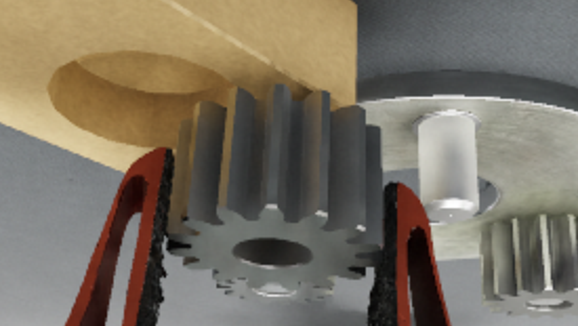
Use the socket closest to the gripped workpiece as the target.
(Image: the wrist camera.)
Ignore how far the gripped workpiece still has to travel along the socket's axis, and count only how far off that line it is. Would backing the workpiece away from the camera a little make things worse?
No
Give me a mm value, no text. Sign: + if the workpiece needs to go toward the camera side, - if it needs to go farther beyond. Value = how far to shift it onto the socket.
-2.8
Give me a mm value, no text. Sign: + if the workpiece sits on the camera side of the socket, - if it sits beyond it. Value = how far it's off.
2.8
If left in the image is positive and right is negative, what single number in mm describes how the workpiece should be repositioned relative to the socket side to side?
+28.3 mm
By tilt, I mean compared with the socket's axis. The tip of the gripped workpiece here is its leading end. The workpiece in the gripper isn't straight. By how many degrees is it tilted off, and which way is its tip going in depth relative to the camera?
4°, tip away from the camera
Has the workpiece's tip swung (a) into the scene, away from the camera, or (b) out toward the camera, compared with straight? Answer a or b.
a
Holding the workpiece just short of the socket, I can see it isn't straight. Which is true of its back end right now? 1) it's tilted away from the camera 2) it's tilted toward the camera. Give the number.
2
